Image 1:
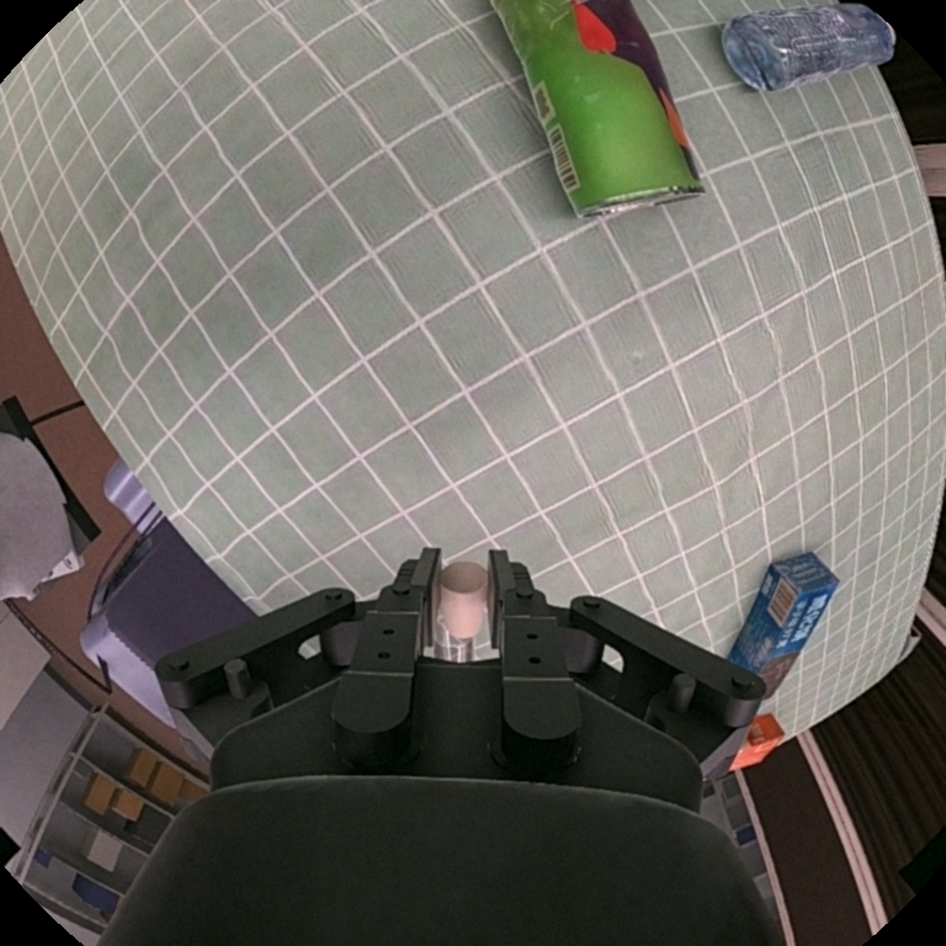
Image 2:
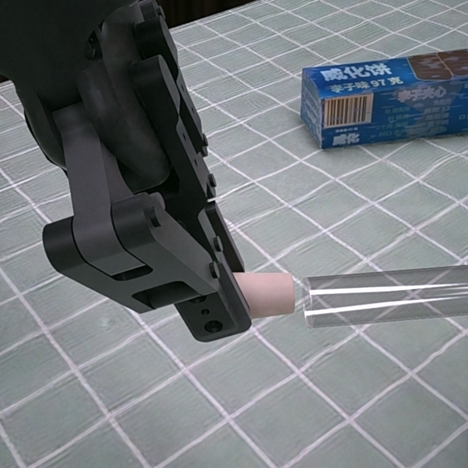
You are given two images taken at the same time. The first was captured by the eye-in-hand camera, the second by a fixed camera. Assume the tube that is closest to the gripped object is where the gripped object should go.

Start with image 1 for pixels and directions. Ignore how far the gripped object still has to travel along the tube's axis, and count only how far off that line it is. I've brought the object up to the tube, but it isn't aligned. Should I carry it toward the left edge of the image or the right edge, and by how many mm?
The left edge, 4.3 mm
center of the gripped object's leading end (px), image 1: x=463, y=625
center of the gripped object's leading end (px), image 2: x=292, y=293
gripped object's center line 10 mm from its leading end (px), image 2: x=266, y=294
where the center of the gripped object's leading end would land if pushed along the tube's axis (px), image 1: x=463, y=631
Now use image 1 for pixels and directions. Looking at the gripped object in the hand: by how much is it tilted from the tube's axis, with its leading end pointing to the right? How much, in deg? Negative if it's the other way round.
-1
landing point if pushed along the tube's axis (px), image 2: x=304, y=292
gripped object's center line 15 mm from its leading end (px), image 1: x=463, y=600
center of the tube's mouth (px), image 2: x=305, y=303
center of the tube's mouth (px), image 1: x=453, y=629
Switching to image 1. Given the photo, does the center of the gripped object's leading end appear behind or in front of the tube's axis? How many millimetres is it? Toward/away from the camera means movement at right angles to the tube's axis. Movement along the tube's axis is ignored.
1.8 mm in front
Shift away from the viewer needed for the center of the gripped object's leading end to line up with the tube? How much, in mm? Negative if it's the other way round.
+1.8
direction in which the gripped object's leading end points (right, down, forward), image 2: [1.00, -0.06, 0.05]
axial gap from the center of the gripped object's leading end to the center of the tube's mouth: 4.5 mm
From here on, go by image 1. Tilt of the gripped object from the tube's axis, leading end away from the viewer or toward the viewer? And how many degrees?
0°
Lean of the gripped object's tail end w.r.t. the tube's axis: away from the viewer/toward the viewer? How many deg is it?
0°
